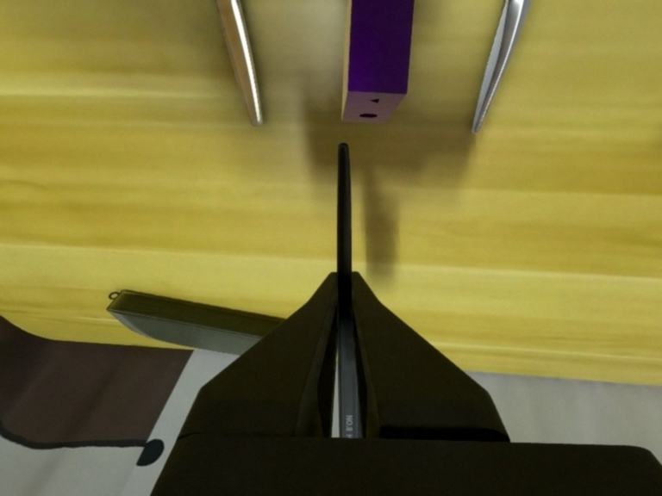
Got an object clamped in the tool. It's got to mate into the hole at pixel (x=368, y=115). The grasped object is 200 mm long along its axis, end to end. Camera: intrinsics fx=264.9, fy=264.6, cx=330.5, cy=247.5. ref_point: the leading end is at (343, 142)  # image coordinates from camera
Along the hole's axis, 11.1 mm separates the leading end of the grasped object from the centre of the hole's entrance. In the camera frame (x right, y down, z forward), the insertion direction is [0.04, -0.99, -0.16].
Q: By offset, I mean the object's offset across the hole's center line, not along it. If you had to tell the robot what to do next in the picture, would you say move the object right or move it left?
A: I'd say move it right.

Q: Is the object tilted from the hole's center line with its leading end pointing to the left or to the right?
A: Left

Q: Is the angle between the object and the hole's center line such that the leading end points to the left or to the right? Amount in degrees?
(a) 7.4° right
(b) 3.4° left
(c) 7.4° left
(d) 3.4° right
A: b
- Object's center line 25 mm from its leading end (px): (344, 203)
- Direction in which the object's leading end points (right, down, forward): [-0.02, -0.99, -0.14]
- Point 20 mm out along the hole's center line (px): (365, 165)
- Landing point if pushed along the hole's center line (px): (344, 114)
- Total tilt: 3.4°
